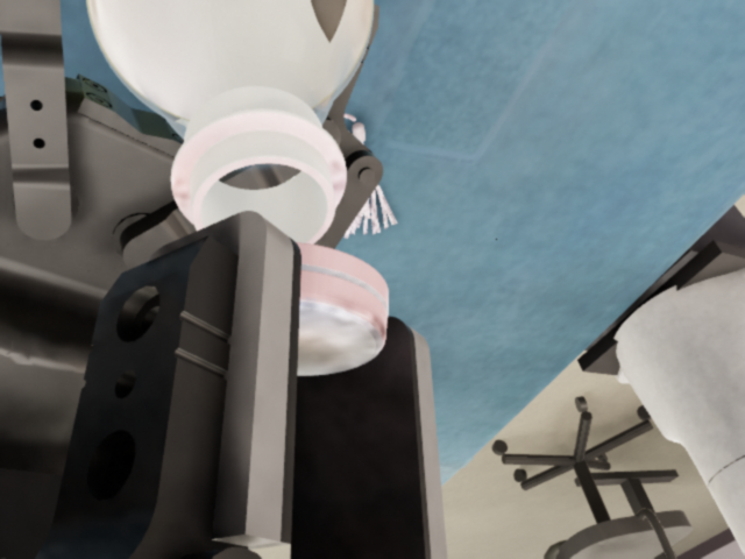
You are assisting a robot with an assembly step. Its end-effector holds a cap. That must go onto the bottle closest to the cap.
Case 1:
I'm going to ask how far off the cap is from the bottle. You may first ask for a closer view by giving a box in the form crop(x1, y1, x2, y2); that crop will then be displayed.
crop(110, 0, 550, 440)
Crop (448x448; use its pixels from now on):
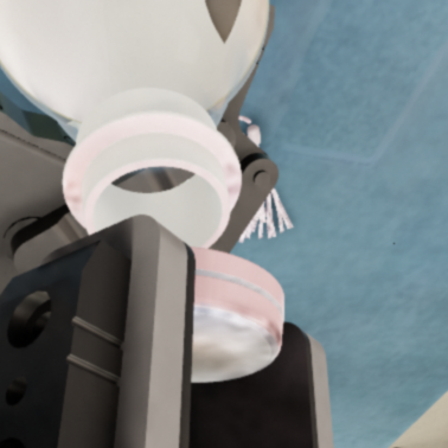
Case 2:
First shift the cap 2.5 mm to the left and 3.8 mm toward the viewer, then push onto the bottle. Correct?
No. That move goes the wrong way. Tilt the cap's rear end 12.4° to the right and 10.8° toward the viewer, pivoting on its leading end. Move the cap 2.5 mm to the left and 3.8 mm away from the viewer. Then push it straight on.
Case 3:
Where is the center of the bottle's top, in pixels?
[159, 217]
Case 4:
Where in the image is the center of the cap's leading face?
[188, 296]
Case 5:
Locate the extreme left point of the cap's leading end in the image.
[90, 293]
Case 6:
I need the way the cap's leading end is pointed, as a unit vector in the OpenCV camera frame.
[0.02, -0.87, 0.49]
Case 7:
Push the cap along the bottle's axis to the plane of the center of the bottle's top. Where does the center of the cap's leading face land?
[171, 198]
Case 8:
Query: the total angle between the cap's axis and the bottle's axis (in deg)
16.3
